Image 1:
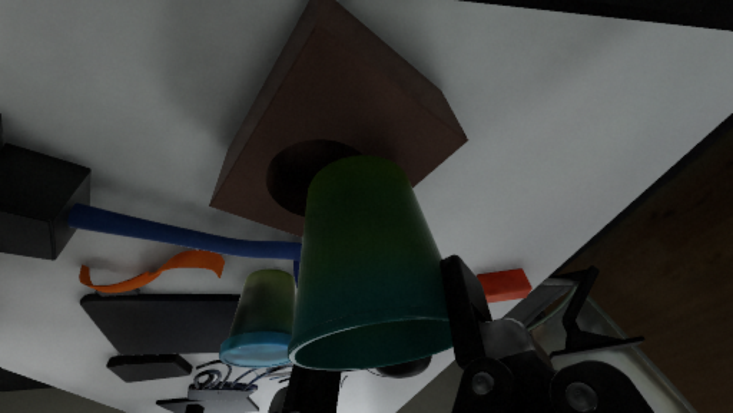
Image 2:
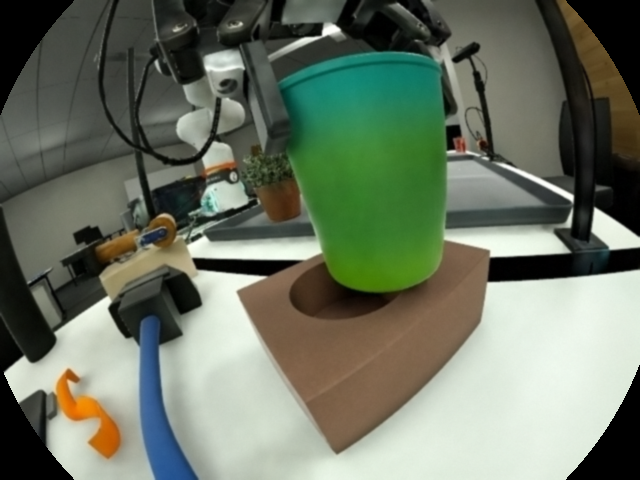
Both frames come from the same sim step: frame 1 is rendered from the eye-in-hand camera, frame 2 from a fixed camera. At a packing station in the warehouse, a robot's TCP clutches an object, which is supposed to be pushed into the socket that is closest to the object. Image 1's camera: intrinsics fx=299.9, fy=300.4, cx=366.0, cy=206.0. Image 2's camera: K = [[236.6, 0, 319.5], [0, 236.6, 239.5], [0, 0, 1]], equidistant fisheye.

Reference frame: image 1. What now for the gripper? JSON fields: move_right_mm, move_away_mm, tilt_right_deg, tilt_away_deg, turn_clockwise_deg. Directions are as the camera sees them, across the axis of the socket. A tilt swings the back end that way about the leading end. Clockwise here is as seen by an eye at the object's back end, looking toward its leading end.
{"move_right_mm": -19.3, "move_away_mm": 2.7, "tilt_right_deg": -2, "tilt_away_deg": -4, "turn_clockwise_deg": 0}
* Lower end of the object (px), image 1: (358, 190)
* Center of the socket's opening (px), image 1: (321, 184)
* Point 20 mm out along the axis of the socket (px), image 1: (322, 212)
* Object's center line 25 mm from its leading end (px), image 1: (364, 230)
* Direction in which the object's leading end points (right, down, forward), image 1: [-0.13, -0.78, 0.61]
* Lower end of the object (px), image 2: (384, 259)
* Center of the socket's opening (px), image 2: (346, 280)
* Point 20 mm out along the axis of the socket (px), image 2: (339, 242)
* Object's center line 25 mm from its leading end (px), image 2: (378, 207)
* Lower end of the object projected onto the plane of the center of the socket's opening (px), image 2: (386, 276)
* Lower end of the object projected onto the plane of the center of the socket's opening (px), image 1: (357, 178)
